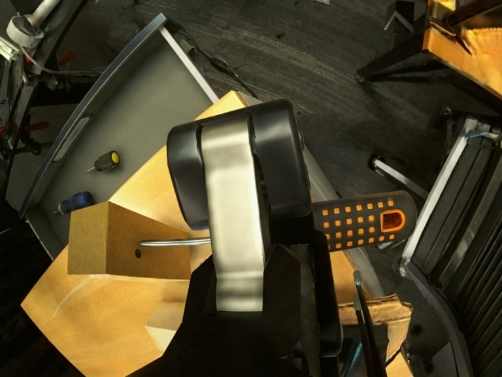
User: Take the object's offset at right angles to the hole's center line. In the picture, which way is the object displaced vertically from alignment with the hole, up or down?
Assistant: Up
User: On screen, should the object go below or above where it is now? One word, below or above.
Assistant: below
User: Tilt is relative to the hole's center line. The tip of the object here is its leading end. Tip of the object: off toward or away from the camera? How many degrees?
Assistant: Toward, 5°
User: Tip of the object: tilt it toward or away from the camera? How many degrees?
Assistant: Away, 5°
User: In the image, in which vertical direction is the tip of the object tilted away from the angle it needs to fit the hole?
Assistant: Up
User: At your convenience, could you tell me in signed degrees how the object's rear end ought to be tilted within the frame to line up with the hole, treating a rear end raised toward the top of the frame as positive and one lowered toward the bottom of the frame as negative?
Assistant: +4°
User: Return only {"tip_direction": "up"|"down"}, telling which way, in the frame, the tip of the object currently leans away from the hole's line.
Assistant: {"tip_direction": "up"}
